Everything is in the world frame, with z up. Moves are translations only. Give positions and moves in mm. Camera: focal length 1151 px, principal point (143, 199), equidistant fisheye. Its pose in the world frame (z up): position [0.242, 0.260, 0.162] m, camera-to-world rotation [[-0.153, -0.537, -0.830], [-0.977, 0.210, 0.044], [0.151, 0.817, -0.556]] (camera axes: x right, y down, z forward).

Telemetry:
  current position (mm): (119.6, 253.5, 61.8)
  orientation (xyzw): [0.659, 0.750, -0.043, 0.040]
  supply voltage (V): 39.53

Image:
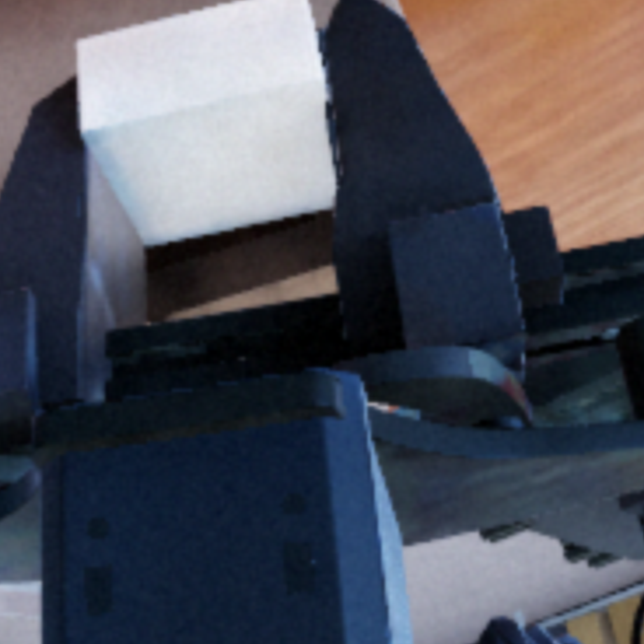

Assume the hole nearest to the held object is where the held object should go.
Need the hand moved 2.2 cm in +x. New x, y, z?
(141.6, 253.5, 61.8)

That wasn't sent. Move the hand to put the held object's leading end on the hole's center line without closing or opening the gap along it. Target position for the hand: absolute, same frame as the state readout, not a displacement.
(118.3, 260.4, 62.2)

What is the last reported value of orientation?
[0.659, 0.750, -0.043, 0.040]
